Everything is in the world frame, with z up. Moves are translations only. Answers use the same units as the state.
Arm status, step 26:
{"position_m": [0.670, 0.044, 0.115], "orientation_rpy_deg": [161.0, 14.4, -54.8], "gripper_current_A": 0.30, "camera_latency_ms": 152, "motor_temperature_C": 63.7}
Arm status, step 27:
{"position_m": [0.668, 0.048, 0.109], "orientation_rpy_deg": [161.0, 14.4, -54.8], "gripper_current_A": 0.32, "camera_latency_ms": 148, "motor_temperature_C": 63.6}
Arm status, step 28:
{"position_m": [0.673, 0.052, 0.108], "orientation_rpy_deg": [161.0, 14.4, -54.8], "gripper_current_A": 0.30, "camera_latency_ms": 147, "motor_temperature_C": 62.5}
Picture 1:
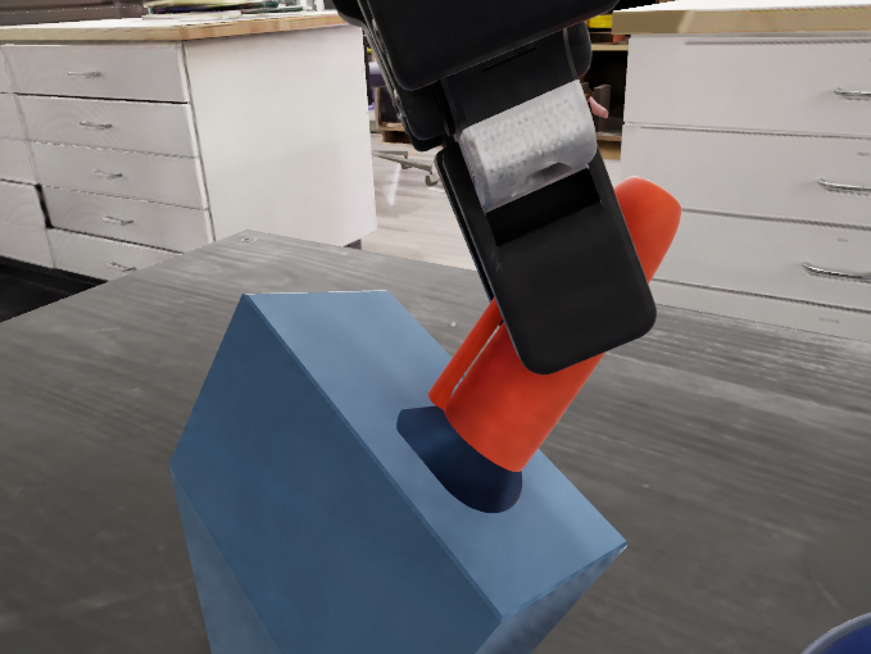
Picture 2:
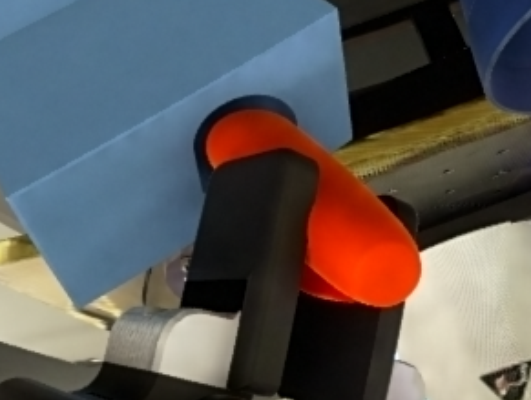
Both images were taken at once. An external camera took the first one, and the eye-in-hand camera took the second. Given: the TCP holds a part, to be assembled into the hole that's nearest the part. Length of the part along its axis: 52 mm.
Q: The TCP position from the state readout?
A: [0.673, 0.052, 0.108]
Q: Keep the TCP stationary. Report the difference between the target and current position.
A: [0.000, 0.000, 0.000]
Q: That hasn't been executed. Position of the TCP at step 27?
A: [0.668, 0.048, 0.109]
